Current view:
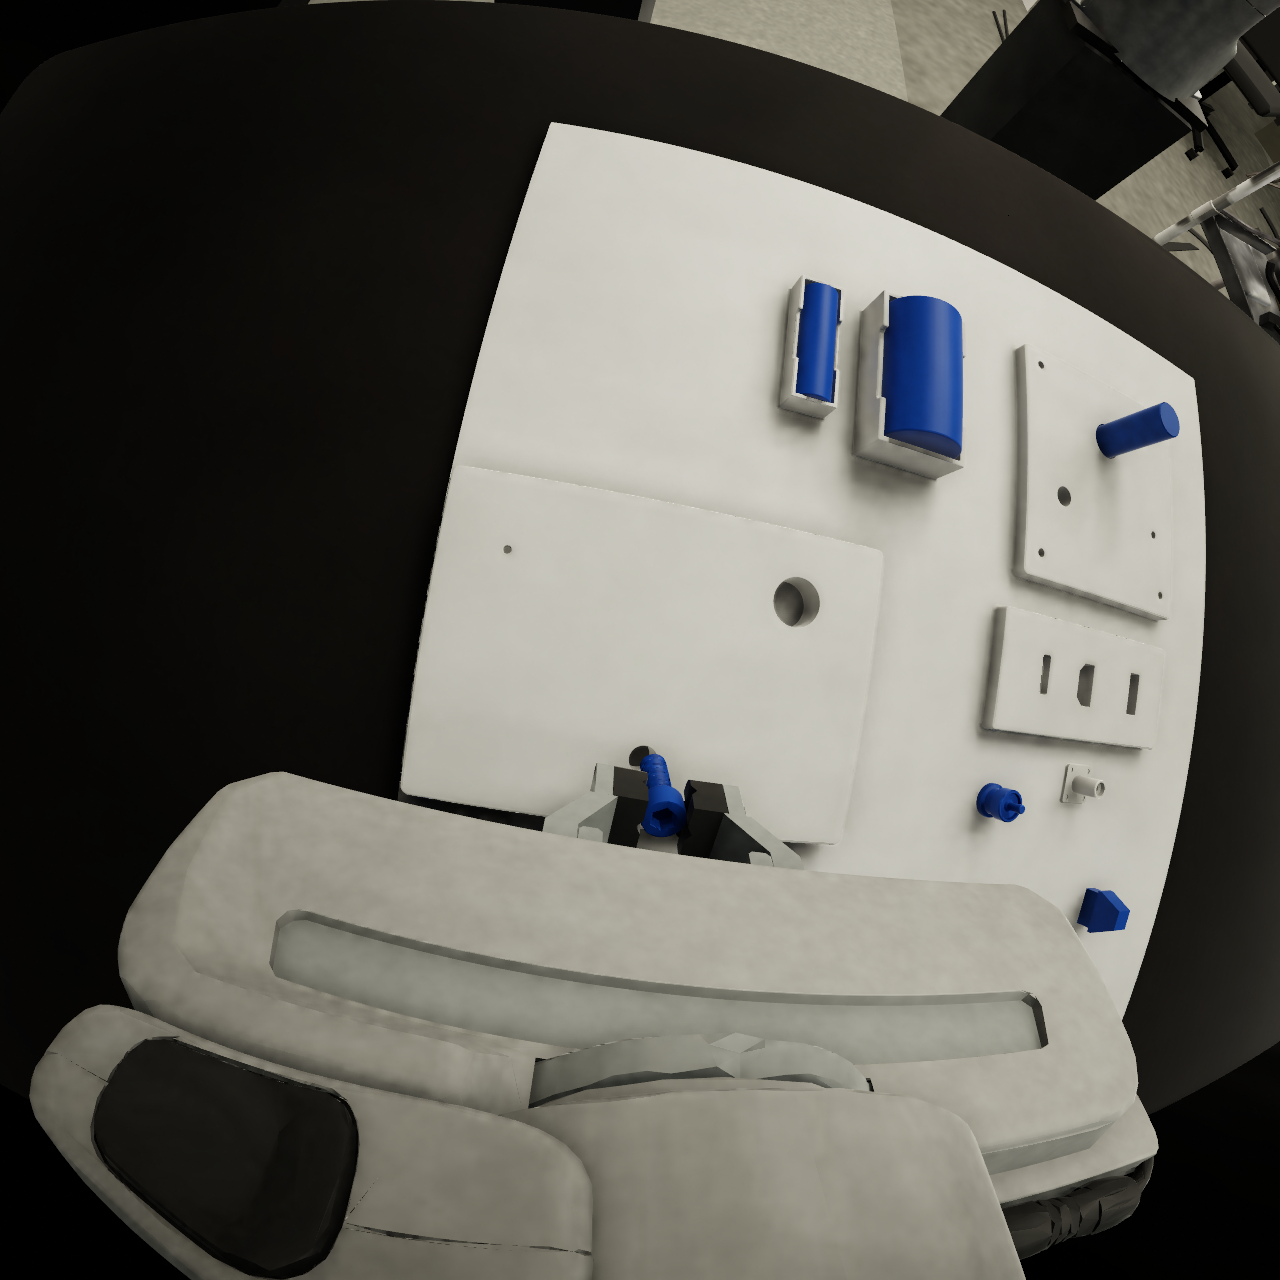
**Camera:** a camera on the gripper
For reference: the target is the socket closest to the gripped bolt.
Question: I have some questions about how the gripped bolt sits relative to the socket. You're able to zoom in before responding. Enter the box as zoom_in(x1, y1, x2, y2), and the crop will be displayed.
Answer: zoom_in(580, 730, 680, 830)
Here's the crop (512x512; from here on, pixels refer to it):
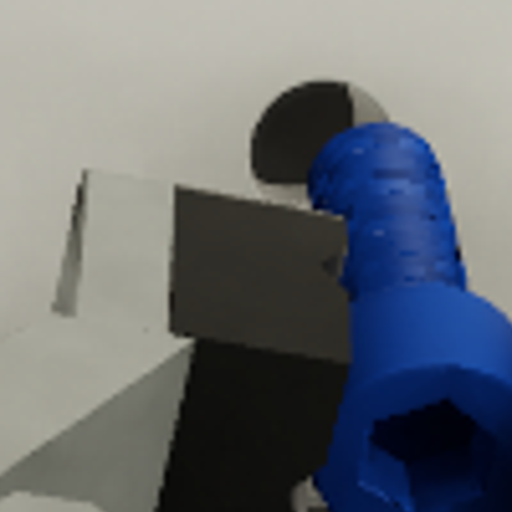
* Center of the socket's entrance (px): (322, 154)
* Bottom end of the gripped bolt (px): (374, 180)
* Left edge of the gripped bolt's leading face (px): (305, 179)
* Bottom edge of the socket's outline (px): (322, 225)
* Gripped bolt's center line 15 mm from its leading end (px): (402, 322)
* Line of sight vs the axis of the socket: 13°
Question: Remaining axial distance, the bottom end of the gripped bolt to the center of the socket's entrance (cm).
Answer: Hard to tell from nearly end-on: about 0 to 1.9 cm. A side view would help.
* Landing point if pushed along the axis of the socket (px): (355, 162)
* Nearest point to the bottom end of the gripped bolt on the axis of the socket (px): (340, 171)
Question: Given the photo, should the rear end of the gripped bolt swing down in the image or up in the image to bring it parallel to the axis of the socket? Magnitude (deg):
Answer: 23° up
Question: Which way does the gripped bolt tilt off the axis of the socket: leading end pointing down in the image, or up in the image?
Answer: Up
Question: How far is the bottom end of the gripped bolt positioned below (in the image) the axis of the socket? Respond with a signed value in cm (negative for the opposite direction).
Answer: 0.1
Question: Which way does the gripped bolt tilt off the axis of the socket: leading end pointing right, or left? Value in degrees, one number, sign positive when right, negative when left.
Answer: 3
